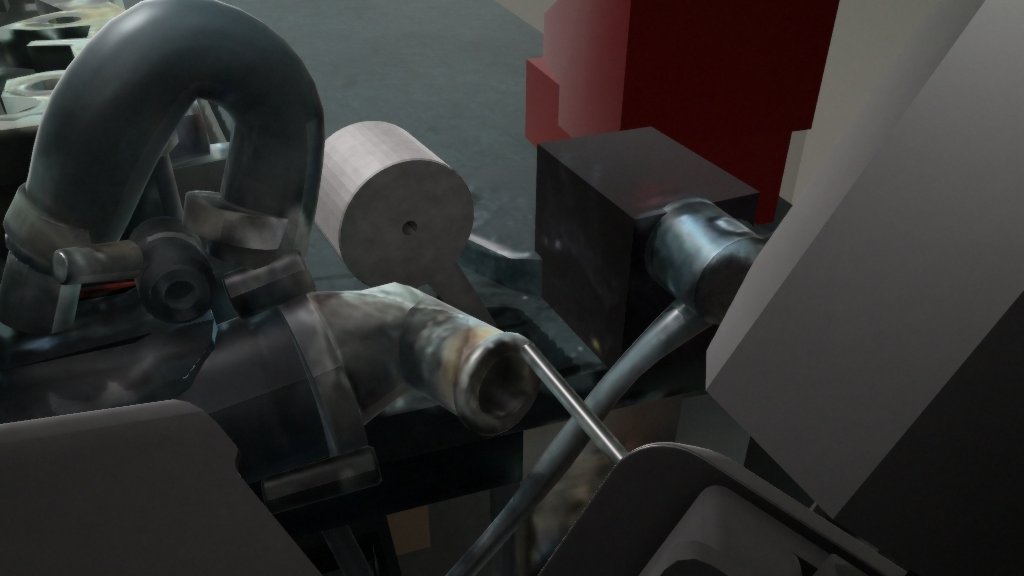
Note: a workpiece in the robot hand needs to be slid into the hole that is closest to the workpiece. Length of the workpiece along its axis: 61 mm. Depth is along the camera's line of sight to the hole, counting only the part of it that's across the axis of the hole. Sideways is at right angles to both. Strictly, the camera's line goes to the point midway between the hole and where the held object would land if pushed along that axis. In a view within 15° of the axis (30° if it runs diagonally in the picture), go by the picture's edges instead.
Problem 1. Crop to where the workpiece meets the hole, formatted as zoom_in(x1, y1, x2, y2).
zoom_in(360, 130, 680, 450)
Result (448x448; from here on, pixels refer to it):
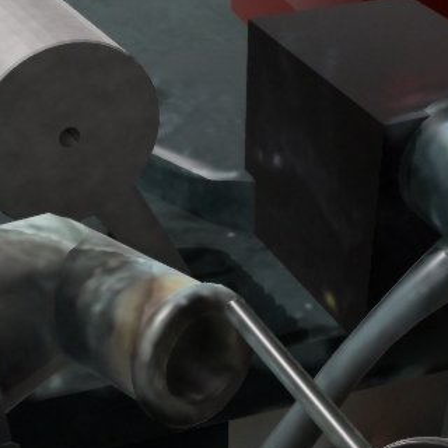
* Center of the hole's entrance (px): (69, 137)
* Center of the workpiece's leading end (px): (232, 306)
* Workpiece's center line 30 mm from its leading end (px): (328, 417)
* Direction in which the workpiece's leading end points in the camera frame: [-0.50, -0.54, 0.67]
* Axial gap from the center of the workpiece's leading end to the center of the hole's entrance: 71.7 mm
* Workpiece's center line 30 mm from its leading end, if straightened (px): (327, 405)
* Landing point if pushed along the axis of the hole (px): (74, 141)
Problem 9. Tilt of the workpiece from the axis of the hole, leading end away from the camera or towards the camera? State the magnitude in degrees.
Towards, 5 degrees
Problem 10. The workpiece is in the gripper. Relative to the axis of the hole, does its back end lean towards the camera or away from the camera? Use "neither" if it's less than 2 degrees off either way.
Away
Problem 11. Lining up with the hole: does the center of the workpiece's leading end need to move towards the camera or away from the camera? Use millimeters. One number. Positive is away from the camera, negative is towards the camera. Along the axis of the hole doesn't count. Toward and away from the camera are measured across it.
-1.8
